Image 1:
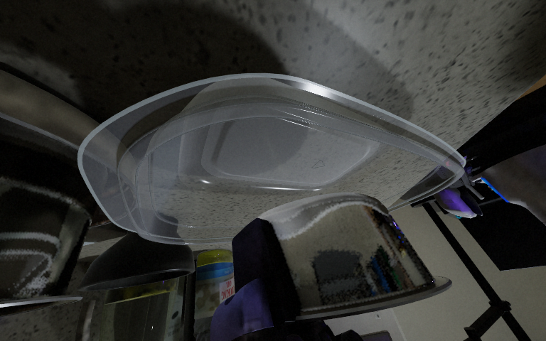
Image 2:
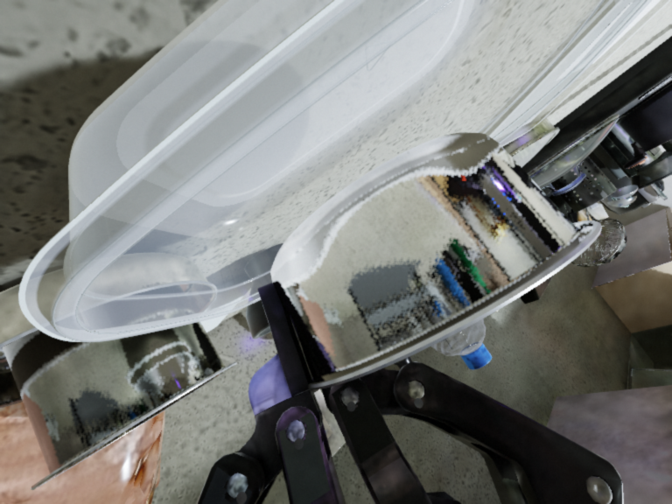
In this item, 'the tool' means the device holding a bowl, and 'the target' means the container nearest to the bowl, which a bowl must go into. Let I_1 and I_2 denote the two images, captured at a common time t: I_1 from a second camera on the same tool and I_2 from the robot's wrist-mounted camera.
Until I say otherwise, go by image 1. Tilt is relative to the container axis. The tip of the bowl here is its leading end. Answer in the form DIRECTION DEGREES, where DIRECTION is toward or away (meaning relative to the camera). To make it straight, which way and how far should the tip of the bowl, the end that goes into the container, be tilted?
toward 2
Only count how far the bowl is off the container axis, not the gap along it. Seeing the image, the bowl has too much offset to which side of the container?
The left
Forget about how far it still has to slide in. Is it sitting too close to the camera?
Yes
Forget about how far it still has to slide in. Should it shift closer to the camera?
No
